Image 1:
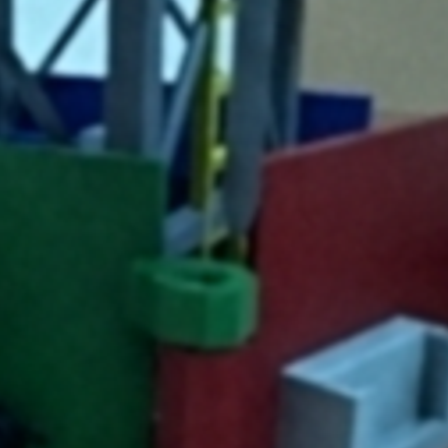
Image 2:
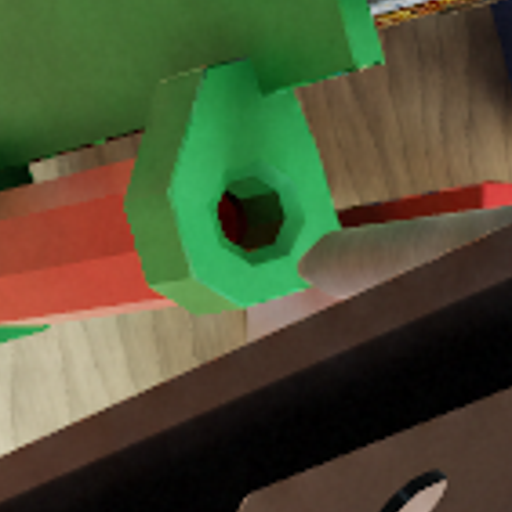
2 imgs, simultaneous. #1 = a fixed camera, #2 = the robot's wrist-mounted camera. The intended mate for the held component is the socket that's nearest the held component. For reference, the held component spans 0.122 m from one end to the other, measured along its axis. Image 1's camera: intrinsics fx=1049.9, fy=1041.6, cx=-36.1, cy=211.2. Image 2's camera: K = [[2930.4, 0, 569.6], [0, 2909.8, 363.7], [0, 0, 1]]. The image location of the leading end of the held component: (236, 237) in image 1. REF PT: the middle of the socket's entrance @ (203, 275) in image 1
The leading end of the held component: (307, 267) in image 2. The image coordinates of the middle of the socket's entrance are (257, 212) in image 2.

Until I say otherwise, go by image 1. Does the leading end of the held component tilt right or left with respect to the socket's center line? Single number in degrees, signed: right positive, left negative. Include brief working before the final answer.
Leading end at (236, 237)
30 mm back along its center line: (251, 55)
If it were straight, that would be at (246, 55)
The difference has a component of 4.7 px right
At about 6.61 px/mm, that's 4.7 / 6.61 = 0.7 mm
Its rear end leans asin(0.7 / 30) = 1° that way, so its leading end points left
Answer: -1
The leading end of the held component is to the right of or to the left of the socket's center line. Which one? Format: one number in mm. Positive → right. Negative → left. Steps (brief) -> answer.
Leading end at (236, 237), socket at (203, 275)
Gap along the axis ≈ 7.8 mm
Pushed straight in, it lands at (233, 282)
Its miss has a component of 31.0 px right
Scale that way ≈ 6.13 px/mm
Offset = 31.0 / 6.13 = 5.1 mm
Answer: 5.1
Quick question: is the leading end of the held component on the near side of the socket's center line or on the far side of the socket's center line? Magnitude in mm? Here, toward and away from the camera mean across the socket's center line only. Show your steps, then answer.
Image 1: leading end at (236, 237), socket at (203, 275)
Image 2: leading end at (307, 267), socket at (257, 212)
Let g be the gap along the axis, d the offset away from image 1's camera, and s the offset to the right in image 1
s ≈ 5.1 mm
In image 1 it looks 6.5 mm out along the axis: 0.95 g + 0.32 d = 6.5
In image 2 it looks 3.2 mm out along the axis: 0.47 g + 0.81 d + 0.36 s = 3.2
Solving: g = 7.8 mm, d = -2.8 mm
Answer: Near side, 2.8 mm
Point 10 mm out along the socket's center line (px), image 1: (205, 218)
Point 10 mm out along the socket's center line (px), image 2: (309, 201)
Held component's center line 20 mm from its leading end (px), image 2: (424, 253)
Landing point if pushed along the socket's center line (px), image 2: (266, 274)
